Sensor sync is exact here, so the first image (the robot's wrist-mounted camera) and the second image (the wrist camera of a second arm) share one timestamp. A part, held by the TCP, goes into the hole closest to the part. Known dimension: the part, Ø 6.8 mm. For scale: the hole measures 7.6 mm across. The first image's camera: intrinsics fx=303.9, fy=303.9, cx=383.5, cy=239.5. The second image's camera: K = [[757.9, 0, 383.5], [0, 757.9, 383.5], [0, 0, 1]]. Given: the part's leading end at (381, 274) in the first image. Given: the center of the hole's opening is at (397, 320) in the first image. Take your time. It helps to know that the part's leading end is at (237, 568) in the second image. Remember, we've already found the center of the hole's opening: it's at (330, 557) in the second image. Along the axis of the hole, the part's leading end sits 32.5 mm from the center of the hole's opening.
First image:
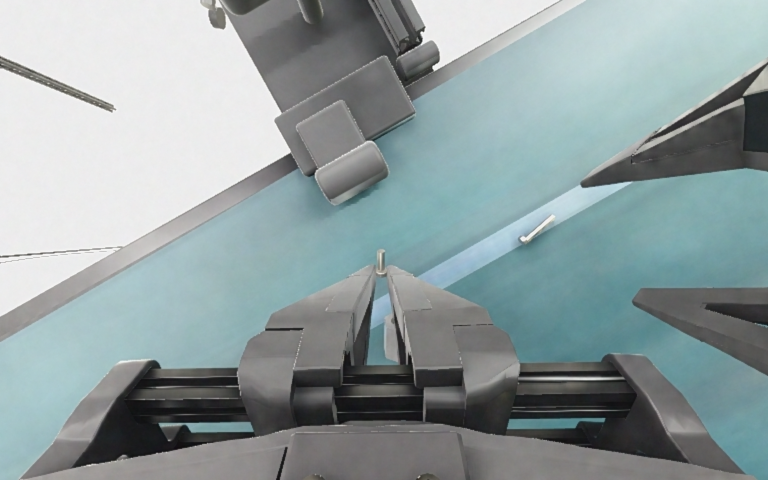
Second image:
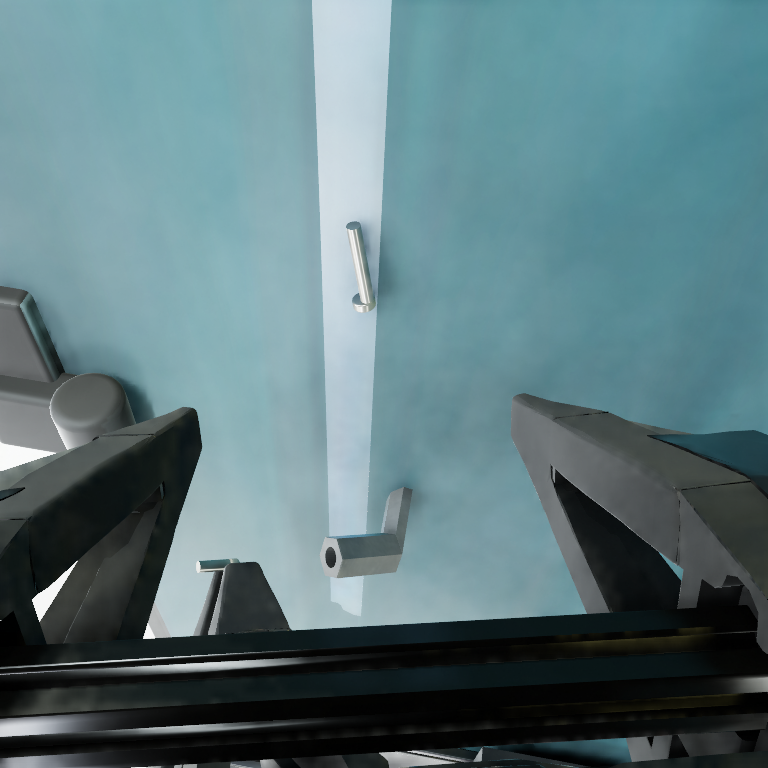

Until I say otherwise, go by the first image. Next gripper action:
Shift the part 10 mm right and 1 mm towards the camera. Then guide it straight in.
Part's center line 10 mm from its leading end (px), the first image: (381, 259)
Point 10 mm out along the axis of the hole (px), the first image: (397, 307)
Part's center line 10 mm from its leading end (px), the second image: (210, 570)
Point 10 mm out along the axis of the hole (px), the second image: (306, 559)
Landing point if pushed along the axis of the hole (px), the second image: (317, 560)
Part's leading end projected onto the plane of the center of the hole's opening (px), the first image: (381, 318)
